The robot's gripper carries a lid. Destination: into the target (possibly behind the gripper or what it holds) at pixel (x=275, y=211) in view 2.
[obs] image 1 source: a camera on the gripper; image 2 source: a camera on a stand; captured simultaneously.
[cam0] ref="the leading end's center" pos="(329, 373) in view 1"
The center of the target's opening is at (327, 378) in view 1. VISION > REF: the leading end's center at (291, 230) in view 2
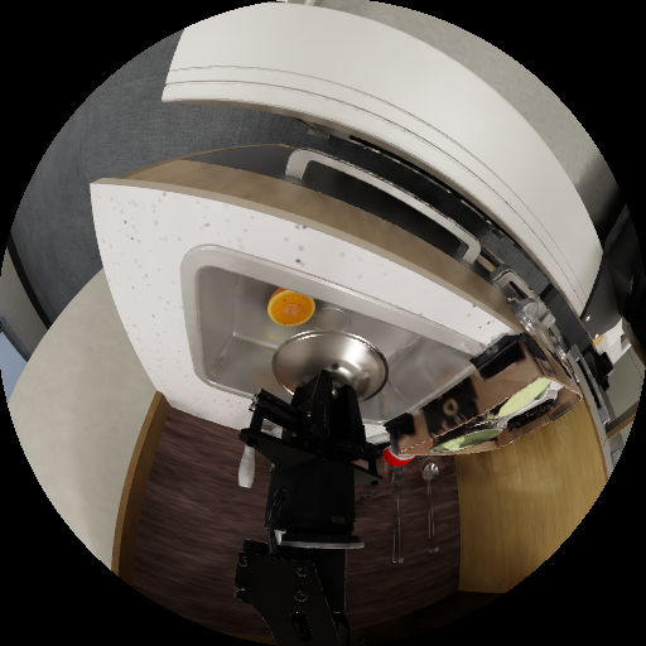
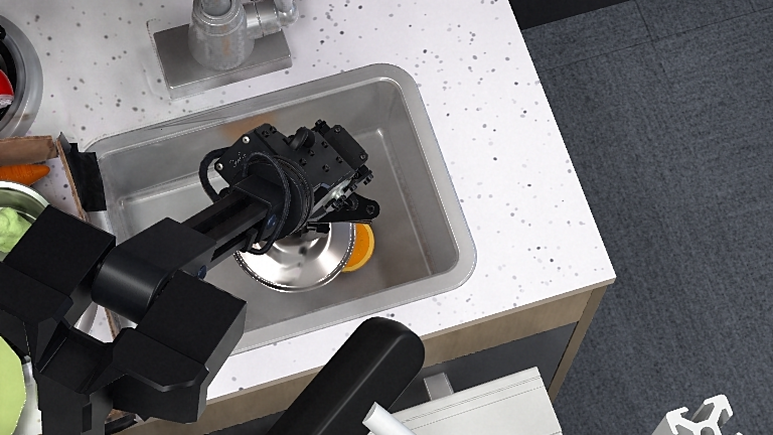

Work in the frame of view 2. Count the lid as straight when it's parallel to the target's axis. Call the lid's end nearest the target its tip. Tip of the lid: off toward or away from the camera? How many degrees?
Away, 5°
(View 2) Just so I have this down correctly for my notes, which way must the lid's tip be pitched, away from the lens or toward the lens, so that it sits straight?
Toward
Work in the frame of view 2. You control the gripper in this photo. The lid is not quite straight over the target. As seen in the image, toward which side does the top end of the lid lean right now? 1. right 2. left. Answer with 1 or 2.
1
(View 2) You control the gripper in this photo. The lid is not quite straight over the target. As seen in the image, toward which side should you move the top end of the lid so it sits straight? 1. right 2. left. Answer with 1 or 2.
2
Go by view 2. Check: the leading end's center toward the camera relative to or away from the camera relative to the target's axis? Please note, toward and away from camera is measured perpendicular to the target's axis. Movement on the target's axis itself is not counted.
toward
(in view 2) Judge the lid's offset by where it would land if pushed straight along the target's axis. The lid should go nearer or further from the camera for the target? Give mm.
Further, 17 mm.
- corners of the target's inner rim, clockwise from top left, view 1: (194, 260), (482, 358), (386, 423), (205, 381)
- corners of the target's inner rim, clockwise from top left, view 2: (89, 157), (395, 73), (464, 266), (147, 360)
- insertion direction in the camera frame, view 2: [-0.03, 0.37, 0.93]
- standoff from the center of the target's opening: 7 mm
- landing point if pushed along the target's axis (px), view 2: (291, 234)
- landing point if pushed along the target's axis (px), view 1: (330, 365)
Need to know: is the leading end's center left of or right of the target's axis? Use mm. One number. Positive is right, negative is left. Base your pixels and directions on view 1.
1
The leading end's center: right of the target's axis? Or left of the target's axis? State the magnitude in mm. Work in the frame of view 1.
right, 1 mm
